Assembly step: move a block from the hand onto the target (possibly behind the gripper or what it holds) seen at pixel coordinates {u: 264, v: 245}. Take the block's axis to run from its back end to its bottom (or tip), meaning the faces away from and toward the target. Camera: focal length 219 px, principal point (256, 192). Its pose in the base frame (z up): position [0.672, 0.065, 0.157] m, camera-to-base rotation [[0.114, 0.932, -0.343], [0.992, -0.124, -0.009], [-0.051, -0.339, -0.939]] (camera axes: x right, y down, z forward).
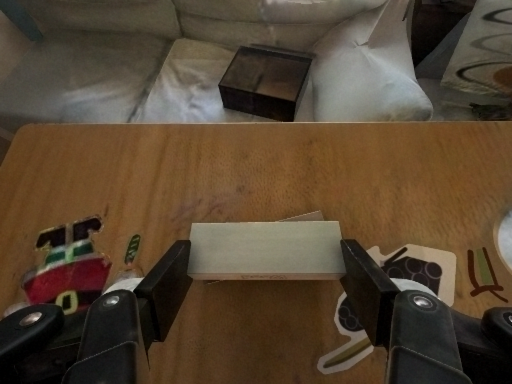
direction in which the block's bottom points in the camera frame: [0.07, 0.52, 0.85]
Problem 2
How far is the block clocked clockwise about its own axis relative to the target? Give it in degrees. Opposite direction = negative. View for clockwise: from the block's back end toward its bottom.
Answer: 14
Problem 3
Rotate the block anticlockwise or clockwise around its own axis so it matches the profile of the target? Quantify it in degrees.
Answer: 14° anticlockwise
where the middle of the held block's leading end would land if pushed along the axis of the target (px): (264, 255)
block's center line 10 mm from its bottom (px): (264, 249)
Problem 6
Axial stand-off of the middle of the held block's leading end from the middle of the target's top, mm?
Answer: Unclear from nearly end-on: about 0 to 13 mm. A side view would help.
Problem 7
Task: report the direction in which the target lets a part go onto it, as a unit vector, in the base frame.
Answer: [0.00, 0.00, -1.00]
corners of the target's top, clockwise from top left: (196, 240), (320, 209), (336, 251), (203, 285)
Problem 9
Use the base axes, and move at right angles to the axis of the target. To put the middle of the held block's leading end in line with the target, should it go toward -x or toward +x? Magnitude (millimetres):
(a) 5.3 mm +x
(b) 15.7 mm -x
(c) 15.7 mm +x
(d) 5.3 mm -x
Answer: d
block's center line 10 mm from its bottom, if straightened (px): (264, 253)
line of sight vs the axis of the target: 6°
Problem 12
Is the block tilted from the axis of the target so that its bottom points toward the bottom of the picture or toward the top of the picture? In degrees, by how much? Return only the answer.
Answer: 12° down
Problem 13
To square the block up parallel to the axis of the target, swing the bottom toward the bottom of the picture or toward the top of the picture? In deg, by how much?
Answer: 12° up
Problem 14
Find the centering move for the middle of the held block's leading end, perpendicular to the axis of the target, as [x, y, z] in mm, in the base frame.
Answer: [-5.3, 0.4, 0.0]
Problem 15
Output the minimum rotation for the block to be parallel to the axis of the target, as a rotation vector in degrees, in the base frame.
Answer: [0, 12, 0]
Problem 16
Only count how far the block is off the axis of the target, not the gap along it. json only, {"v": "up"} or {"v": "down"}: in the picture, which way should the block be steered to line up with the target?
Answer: {"v": "up"}
